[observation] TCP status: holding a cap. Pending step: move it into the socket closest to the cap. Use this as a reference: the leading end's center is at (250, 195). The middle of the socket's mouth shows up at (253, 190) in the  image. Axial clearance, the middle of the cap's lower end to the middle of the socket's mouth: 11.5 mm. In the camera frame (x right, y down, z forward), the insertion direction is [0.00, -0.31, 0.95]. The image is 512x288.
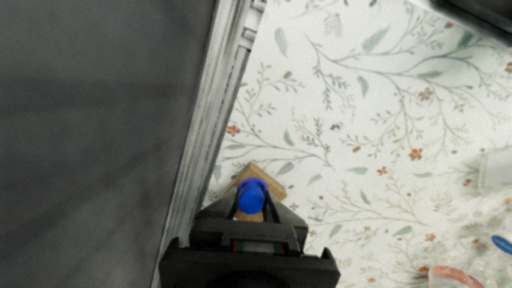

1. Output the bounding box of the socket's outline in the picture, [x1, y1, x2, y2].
[240, 179, 265, 200]
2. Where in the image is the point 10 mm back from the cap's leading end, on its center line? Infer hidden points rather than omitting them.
(250, 200)
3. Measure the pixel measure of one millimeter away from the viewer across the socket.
0.7
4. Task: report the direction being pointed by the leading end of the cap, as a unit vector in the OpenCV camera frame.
[-0.02, -0.20, 0.98]
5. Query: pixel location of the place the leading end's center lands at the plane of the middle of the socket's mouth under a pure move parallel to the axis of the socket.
(251, 190)
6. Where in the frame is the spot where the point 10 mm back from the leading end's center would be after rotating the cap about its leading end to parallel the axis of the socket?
(250, 201)
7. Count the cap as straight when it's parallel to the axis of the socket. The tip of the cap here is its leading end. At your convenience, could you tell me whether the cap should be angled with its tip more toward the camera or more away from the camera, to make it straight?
Toward
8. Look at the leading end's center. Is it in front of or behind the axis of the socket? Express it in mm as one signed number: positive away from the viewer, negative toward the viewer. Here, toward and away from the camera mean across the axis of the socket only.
-0.5
